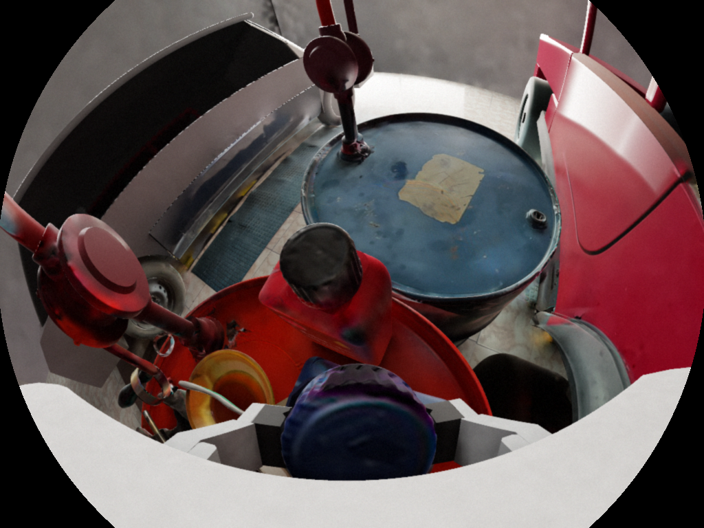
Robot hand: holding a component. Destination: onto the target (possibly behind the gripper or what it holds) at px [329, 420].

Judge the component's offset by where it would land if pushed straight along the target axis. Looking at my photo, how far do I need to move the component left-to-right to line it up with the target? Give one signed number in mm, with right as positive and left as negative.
-12.8 mm

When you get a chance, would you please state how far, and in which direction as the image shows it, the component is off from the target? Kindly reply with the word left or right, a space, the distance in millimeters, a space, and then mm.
right 12.8 mm

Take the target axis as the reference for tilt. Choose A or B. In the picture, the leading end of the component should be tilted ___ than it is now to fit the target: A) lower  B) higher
A

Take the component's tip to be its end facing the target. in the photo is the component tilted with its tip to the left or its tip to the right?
left

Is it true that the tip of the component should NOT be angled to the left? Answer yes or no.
yes

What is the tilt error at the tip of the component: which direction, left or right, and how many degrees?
Left, 9°
